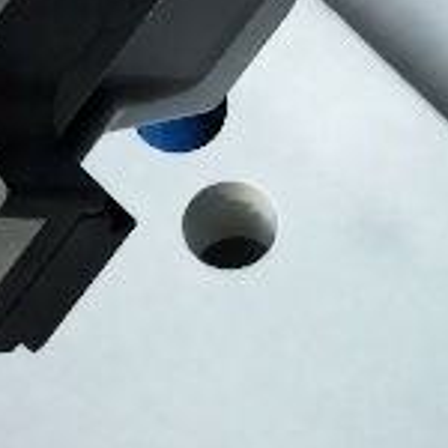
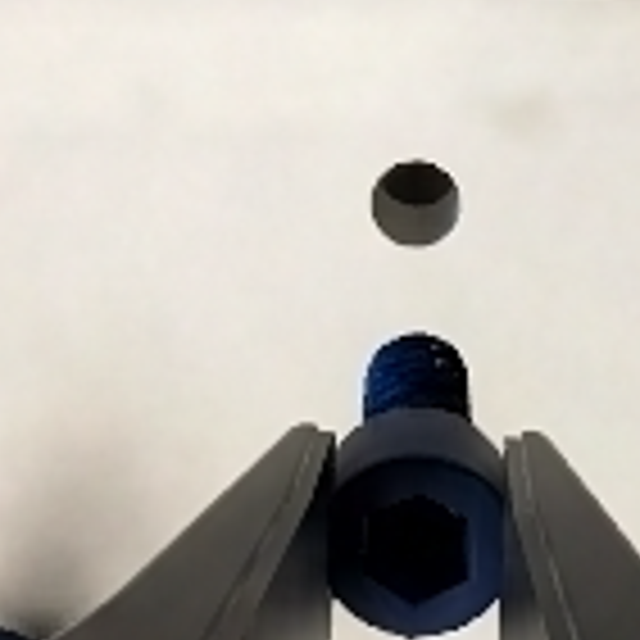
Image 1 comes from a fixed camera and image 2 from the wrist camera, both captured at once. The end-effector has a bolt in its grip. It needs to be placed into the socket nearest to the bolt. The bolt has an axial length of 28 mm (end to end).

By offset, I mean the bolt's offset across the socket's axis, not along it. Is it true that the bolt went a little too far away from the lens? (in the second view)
Yes
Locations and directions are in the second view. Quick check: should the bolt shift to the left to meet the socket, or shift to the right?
It should shift to the left.
